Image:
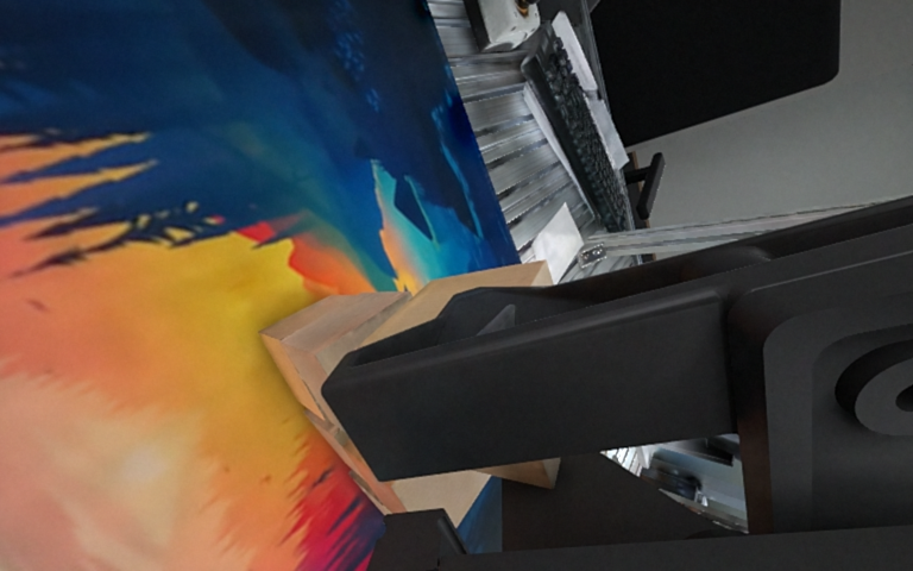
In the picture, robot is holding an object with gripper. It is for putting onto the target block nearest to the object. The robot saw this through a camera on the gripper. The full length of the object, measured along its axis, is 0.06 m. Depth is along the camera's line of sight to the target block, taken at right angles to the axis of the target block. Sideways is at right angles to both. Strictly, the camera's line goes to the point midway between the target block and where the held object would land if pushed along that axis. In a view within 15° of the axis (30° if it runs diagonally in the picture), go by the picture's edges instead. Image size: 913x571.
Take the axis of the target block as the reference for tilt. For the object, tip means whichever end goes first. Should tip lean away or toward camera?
away

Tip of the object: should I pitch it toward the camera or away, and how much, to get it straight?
Away, 10°

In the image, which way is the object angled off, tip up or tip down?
Tip down

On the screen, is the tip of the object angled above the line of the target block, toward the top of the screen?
No
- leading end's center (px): [424, 361]
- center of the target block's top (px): [394, 369]
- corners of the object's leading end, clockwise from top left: [353, 349], [431, 279], [471, 369], [416, 458]
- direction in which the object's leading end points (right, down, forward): [-0.82, 0.13, 0.56]
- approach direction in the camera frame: [-0.68, 0.03, 0.73]
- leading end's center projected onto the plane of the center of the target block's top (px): [398, 355]
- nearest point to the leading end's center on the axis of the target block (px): [420, 377]
